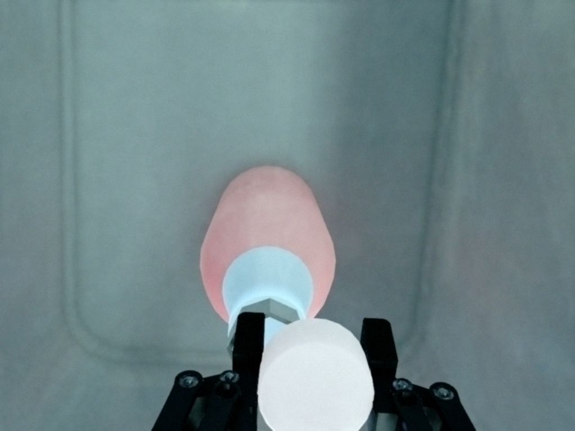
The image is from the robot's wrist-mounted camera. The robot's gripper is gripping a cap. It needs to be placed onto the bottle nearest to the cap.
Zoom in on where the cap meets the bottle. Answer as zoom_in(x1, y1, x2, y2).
zoom_in(160, 121, 470, 431)
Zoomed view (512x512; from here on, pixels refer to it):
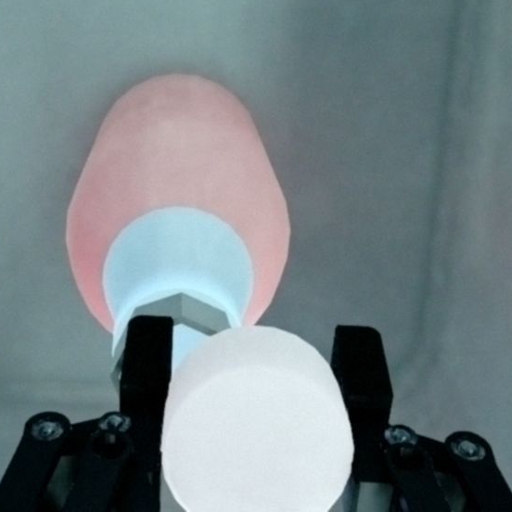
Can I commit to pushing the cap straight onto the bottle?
No. Shift the cap 12.9 mm left. Then slide it straight on.
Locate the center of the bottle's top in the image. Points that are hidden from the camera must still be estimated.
(177, 379)
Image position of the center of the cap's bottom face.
(253, 409)
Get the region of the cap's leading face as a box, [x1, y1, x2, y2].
[164, 325, 341, 490]
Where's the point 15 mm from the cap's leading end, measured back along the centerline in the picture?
(257, 451)
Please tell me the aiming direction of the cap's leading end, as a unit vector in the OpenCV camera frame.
[0.00, -0.19, 0.98]
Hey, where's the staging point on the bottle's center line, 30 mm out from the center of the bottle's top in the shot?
(177, 462)
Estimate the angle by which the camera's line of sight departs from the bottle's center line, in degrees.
24.5°
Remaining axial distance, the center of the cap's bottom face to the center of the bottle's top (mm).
15.0 mm
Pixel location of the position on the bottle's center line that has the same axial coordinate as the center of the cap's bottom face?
(177, 417)
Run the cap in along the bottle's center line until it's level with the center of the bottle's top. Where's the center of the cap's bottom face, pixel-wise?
(247, 372)
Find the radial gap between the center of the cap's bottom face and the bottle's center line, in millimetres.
12.9 mm
